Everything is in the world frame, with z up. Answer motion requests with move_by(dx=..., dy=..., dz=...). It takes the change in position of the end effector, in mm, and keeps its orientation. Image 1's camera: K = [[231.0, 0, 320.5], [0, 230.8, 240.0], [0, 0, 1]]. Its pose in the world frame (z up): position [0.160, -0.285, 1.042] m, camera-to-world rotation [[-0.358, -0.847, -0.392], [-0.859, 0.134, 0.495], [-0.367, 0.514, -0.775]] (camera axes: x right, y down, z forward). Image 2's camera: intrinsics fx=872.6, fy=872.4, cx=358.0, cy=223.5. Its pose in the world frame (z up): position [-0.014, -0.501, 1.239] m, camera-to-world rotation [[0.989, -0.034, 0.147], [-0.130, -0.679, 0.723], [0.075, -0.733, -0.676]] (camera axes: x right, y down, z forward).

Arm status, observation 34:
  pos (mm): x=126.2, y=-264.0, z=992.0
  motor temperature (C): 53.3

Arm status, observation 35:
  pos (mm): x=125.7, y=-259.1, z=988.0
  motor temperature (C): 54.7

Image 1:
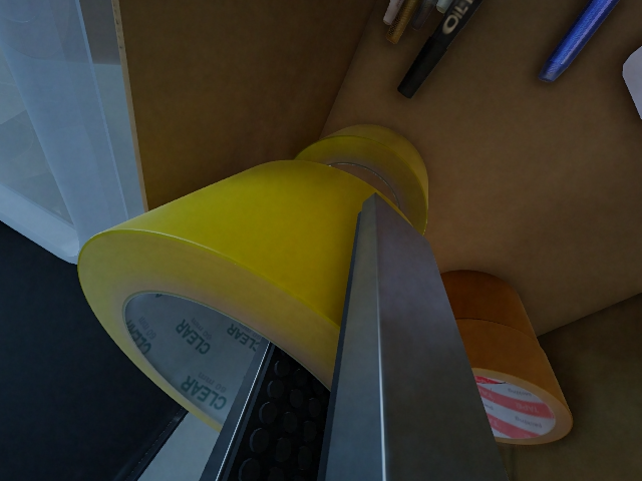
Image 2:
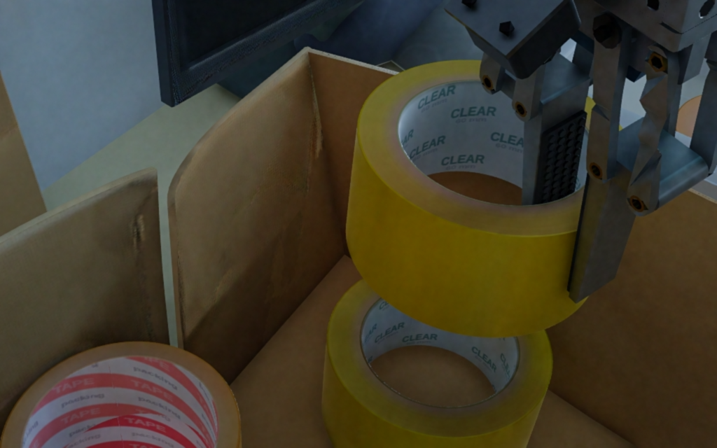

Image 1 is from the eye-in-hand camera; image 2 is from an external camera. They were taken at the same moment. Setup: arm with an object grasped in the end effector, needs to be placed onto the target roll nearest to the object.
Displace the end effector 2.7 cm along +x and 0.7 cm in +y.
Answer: move_by(dx=27.0, dy=7.0, dz=0.0)
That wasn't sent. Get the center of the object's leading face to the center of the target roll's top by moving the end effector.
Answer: move_by(dx=-2.9, dy=4.5, dz=-80.5)
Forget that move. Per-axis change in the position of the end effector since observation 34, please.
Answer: x=-0.5, y=4.9, z=-4.0
